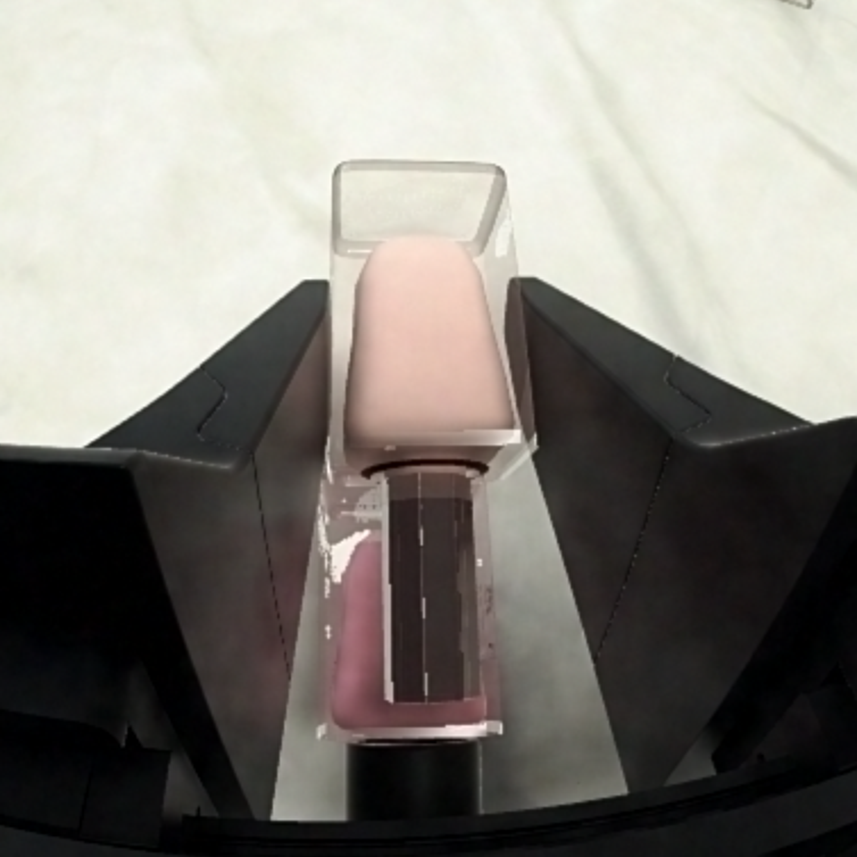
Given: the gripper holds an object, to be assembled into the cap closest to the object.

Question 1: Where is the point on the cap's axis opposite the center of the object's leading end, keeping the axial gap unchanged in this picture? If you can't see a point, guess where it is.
[411, 698]

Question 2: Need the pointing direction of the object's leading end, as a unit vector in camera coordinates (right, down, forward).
[0.02, 0.90, -0.44]

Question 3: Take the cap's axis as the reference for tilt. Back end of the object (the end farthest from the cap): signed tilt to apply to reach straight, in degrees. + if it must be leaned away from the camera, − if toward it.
7°

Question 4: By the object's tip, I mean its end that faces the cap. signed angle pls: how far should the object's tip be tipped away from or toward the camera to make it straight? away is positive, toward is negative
-7°

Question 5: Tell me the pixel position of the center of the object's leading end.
[432, 698]

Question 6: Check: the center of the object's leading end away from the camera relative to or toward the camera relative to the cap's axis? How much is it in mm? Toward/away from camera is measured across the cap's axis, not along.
Can't tell exactly from this view: probably between 10.0 mm toward and 13.0 mm away. I'd look again from closer, or from another side.

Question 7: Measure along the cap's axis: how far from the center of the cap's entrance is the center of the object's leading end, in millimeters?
5.6 mm

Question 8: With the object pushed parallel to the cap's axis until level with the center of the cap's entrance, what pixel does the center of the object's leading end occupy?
[433, 738]

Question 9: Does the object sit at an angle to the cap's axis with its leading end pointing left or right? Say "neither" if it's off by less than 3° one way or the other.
neither

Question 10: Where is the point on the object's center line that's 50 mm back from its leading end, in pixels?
[421, 354]

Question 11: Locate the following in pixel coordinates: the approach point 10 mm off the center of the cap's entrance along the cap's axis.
[411, 665]
